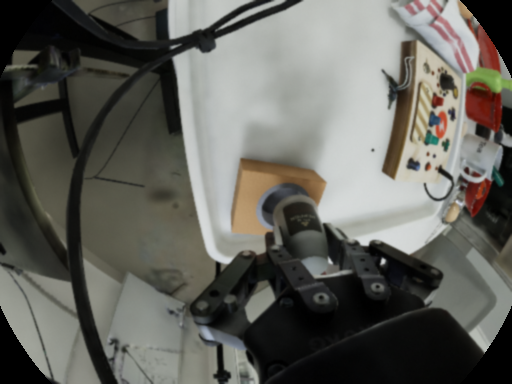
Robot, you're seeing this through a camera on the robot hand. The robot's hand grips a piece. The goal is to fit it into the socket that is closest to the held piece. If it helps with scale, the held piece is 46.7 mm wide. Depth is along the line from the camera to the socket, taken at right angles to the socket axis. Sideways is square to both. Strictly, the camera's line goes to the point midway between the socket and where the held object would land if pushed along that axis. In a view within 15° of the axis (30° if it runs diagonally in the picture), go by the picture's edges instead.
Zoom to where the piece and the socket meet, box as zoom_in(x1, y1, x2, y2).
zoom_in(230, 190, 360, 320)
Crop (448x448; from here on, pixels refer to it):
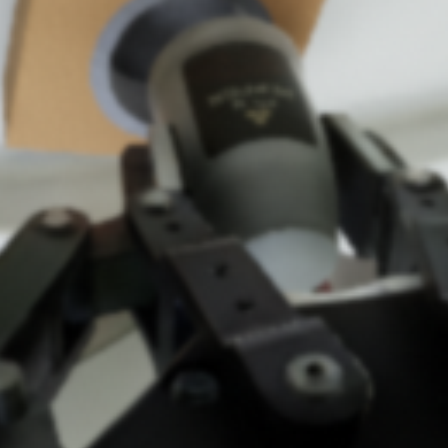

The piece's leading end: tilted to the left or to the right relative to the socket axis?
Right

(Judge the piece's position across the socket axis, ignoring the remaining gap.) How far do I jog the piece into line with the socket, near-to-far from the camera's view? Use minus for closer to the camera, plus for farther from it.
-7.1 mm

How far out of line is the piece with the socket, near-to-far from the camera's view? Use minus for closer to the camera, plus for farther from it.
+7.1 mm
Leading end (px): (225, 83)
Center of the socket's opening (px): (186, 64)
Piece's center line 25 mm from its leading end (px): (241, 138)
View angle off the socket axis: 36.2°
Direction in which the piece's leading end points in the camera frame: [0.00, -0.48, 0.88]
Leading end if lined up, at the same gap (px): (193, 79)
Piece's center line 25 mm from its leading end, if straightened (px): (254, 136)
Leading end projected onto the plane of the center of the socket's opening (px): (217, 69)
